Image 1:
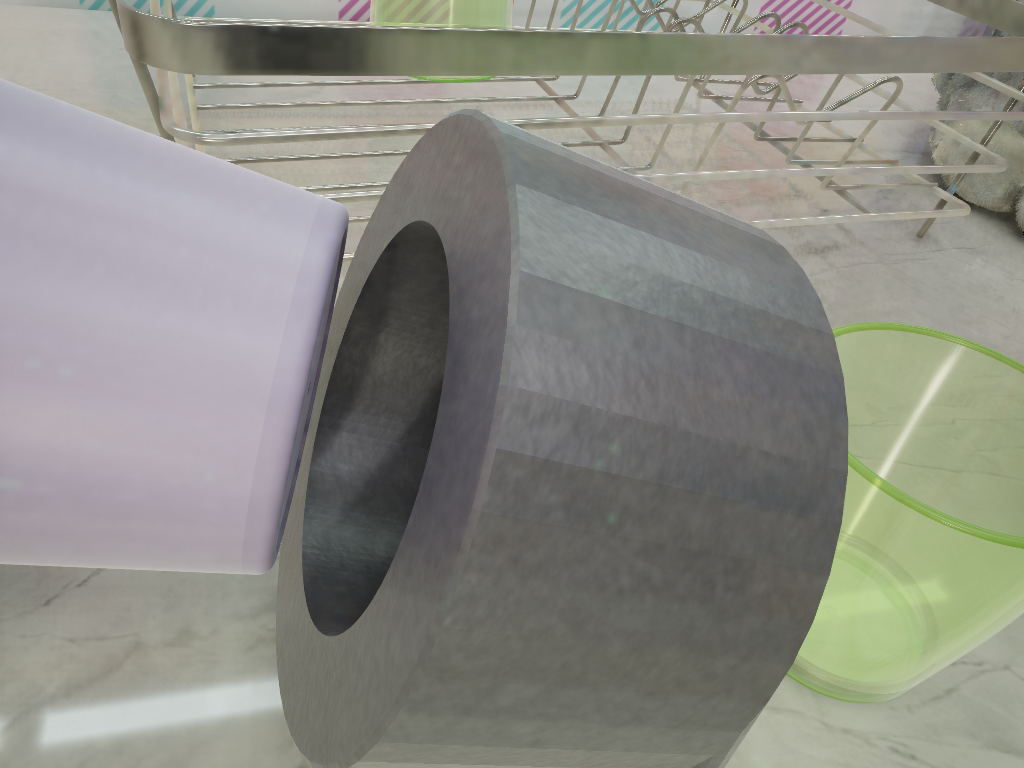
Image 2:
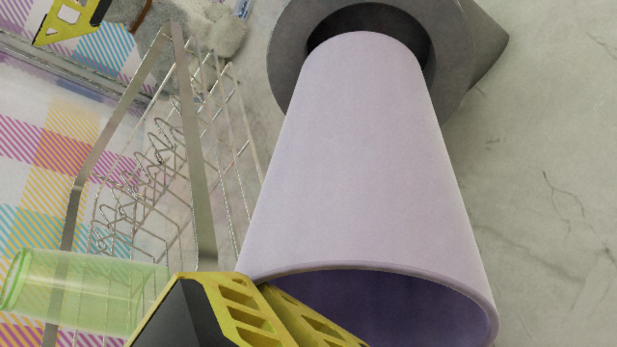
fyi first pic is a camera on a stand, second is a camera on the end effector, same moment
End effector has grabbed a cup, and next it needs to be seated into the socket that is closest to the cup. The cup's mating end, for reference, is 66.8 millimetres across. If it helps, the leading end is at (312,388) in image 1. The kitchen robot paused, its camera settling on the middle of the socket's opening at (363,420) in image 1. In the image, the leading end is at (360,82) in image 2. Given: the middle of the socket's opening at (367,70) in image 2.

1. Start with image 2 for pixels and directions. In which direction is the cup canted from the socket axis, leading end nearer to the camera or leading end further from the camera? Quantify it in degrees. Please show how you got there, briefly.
If it were straight, the cup would be seen about 26° from end-on
It's seen about 38° from end-on
Its tail end leans 38 - 26 = 12° further from the camera, so its leading end points nearer to the camera
Answer: Nearer, 12°

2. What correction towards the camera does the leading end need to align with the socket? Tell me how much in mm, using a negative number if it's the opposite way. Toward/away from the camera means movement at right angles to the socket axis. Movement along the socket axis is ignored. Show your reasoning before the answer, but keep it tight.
Image 2: leading end at (360,82), socket at (367,70)
Image 1: leading end at (312,388), socket at (363,420)
Let g be the gap along the axis, d the offset away from image 2's camera, and s the offset to the right in image 2
s ≈ -3.4 mm
In image 2 it looks 6.2 mm out along the axis: 0.41 g + 0.91 d + 0.02 s = 6.2
In image 1 it looks 9.2 mm out along the axis: 0.97 g + 0.26 d = 9.2
Solving: g = 8.7 mm, d = 3.0 mm
Answer: 3.0

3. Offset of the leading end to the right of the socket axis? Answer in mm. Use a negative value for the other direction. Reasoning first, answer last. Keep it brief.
Leading end at (360,82), socket at (367,70)
Gap along the axis ≈ 8.8 mm
Pushed straight in, it lands at (360,75)
Its miss has a component of 6.6 px to the left
Scale that way ≈ 1.95 px/mm
Offset = 6.6 / 1.95 = 3.4 mm
Answer: -3.4

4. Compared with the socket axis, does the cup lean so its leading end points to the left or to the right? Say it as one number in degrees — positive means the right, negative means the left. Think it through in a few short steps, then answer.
Leading end at (360,82)
50 mm back along its center line: (359,155)
If it were straight, that would be at (357,135)
The difference has a component of 2.2 px to the right
At about 2.36 px/mm, that's 2.2 / 2.36 = 0.9 mm
Its tail end leans asin(0.9 / 50) = 1° that way, so its leading end points to the left
Answer: -1

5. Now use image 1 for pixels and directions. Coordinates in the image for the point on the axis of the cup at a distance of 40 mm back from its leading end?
(51,336)

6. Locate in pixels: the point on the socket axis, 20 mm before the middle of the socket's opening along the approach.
(240,394)

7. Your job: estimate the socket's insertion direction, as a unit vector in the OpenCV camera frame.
[0.88, 0.23, 0.42]

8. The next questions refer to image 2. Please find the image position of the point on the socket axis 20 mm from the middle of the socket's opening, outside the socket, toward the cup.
(366,87)

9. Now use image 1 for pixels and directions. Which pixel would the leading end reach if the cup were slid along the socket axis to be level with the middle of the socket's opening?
(363,400)

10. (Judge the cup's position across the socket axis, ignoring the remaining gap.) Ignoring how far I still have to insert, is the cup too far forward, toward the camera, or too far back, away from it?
It's too far back.

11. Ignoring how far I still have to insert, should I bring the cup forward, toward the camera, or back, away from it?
I should bring it forward.
